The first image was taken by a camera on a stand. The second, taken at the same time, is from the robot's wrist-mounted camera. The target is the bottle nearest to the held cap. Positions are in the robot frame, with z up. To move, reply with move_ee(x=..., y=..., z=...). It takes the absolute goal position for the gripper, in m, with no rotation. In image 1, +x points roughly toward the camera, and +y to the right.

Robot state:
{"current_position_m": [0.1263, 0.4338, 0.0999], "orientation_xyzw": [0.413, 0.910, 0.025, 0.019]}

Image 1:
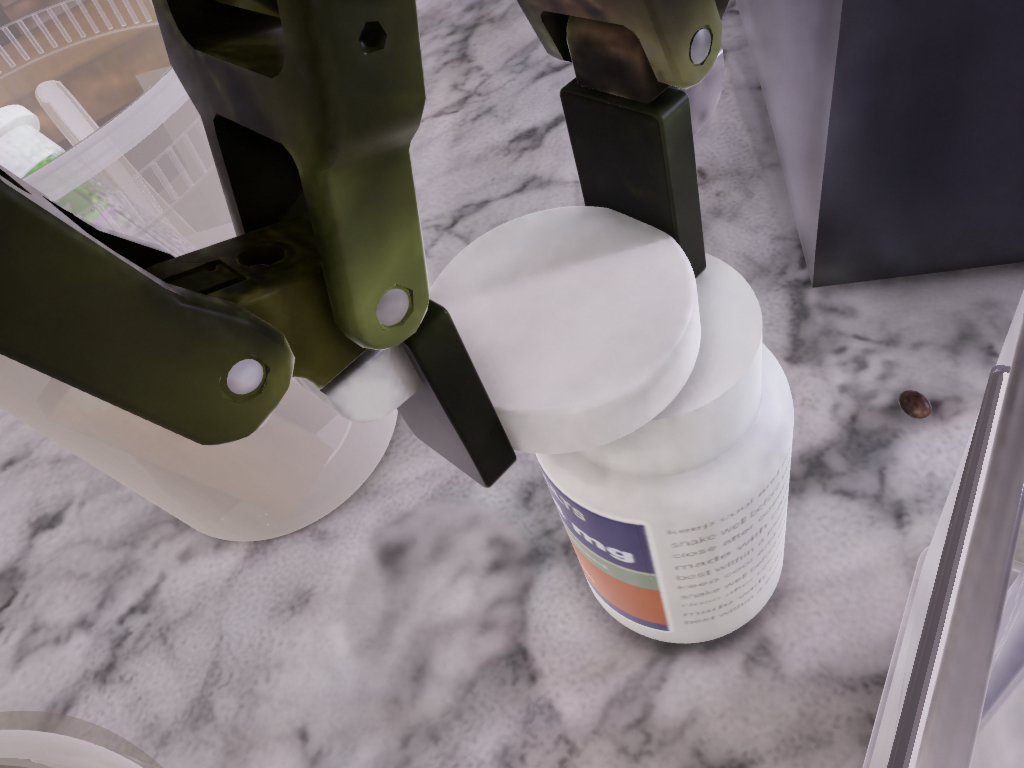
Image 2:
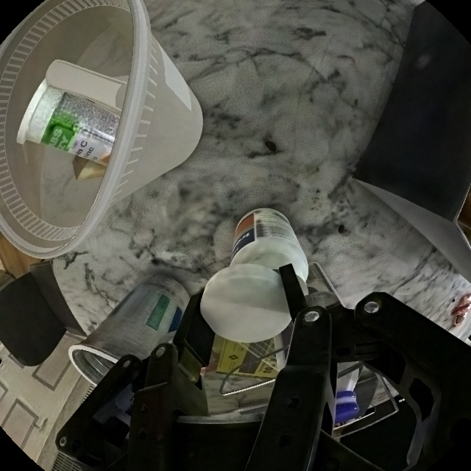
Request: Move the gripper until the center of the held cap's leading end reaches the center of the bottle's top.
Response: move_ee(x=0.1239, y=0.4478, z=0.0969)

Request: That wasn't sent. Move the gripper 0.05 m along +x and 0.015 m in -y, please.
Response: move_ee(x=0.1763, y=0.4188, z=0.0999)
